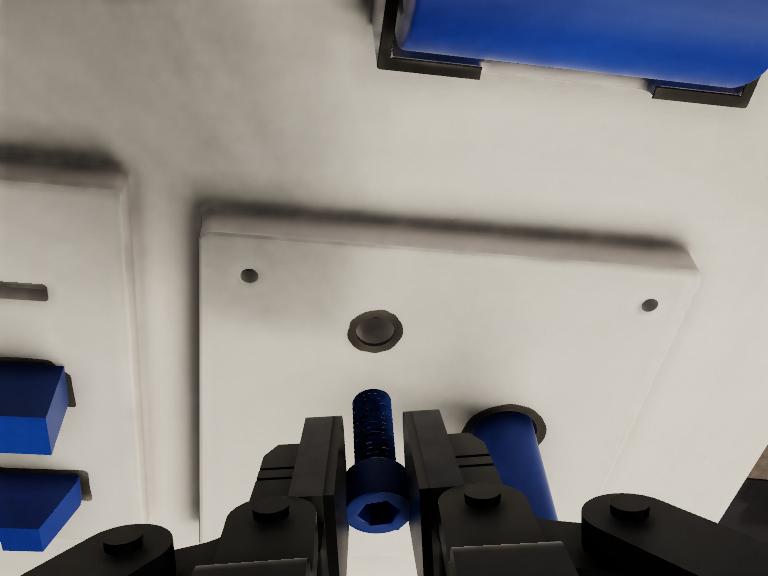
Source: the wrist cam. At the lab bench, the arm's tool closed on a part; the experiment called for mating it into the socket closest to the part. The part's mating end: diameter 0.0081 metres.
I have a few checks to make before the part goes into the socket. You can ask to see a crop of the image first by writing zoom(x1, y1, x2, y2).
zoom(190, 260, 500, 570)
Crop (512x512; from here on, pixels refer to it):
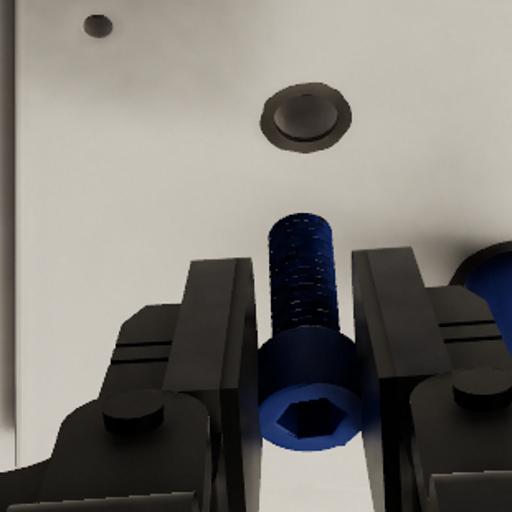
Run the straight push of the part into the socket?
No. Move the part 0.0019 m right and 0.0016 m towards the camera. Then push it straight in.
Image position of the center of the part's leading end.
[299, 233]
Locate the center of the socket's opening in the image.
[306, 118]
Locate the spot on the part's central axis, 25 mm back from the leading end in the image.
[309, 394]
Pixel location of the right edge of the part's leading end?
[332, 230]
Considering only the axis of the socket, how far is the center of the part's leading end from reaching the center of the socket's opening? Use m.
0.0199 m
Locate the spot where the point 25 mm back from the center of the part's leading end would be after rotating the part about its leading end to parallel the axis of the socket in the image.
[310, 394]
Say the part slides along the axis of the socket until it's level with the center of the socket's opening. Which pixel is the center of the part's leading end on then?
[293, 128]
